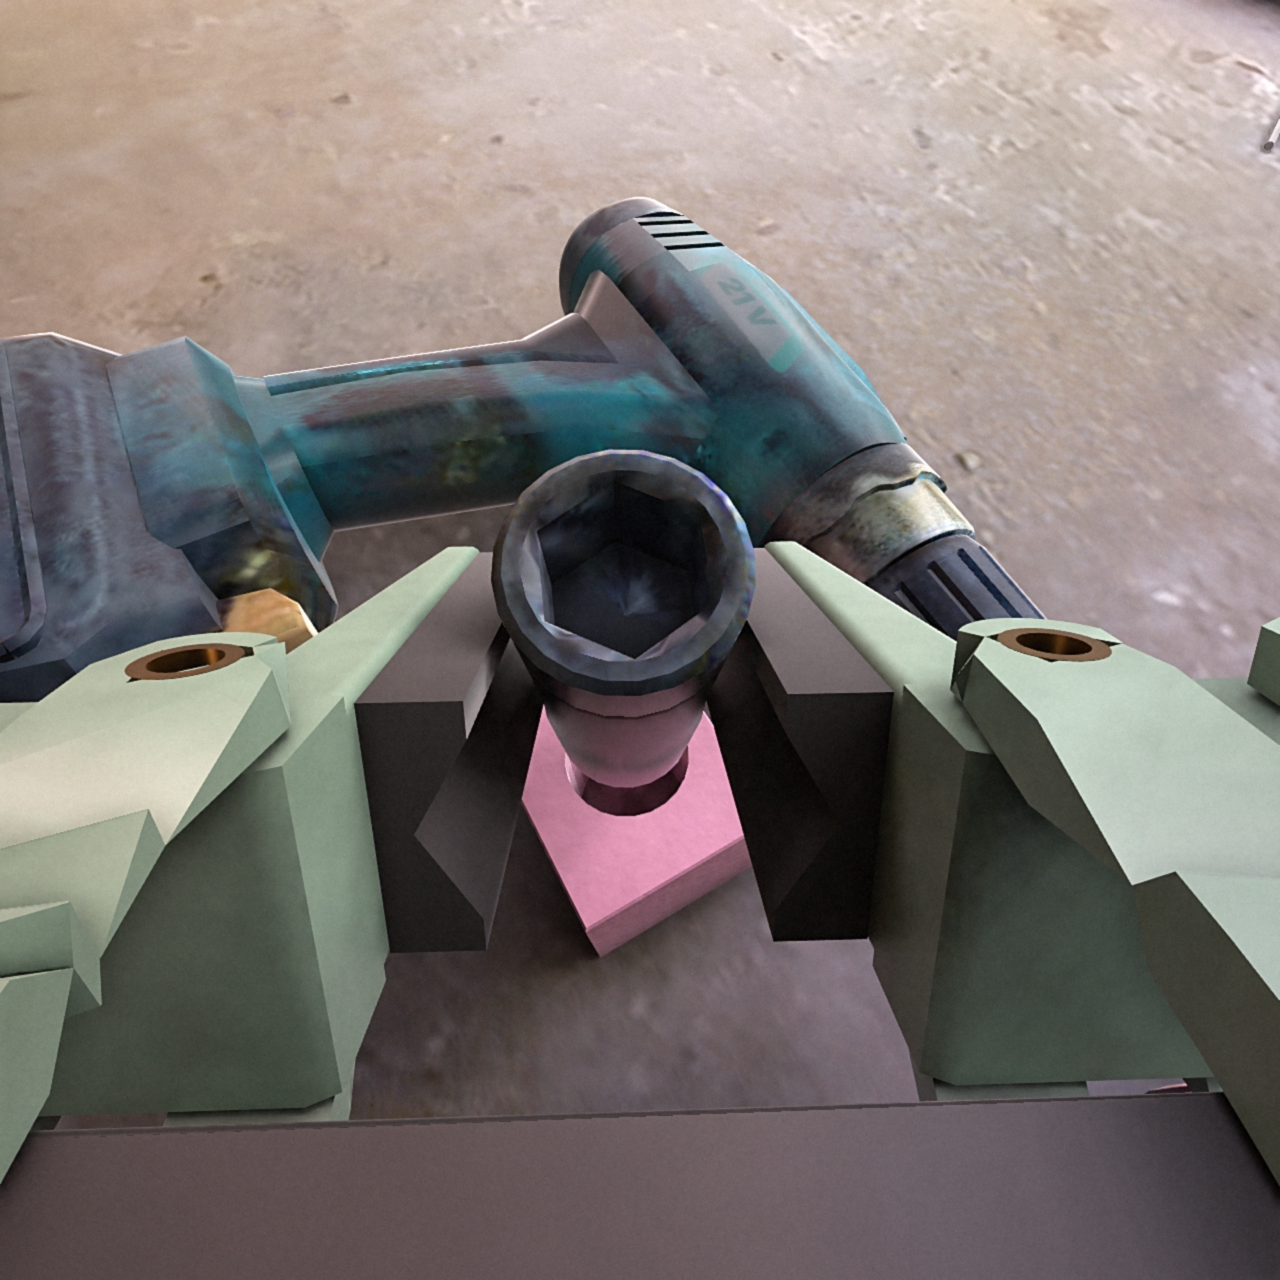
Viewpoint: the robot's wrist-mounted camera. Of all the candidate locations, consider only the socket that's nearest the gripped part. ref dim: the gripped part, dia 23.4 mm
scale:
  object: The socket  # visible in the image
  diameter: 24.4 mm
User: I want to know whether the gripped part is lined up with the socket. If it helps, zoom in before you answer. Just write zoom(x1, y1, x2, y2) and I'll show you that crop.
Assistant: zoom(260, 300, 940, 980)
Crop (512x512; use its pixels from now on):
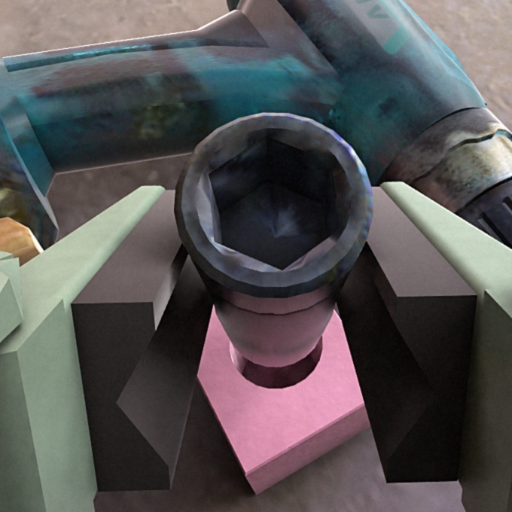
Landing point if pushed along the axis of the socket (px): (277, 342)
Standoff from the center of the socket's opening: 16.6 mm
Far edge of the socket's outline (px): (271, 300)
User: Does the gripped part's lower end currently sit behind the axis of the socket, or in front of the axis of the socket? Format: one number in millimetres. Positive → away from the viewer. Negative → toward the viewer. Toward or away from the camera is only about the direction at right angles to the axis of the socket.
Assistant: 0.0
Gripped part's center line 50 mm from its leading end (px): (274, 259)
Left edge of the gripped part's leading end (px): (225, 323)
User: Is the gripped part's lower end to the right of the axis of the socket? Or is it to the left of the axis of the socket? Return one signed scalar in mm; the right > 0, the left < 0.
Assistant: 0.4
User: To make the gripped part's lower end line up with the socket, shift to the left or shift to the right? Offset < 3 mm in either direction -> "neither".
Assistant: neither
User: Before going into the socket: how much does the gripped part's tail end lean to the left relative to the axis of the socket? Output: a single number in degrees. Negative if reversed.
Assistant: -1.0
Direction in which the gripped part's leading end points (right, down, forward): [-0.02, 0.28, 0.96]
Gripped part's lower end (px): (274, 317)
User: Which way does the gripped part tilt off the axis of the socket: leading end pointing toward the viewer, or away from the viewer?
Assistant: Away
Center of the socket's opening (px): (276, 342)
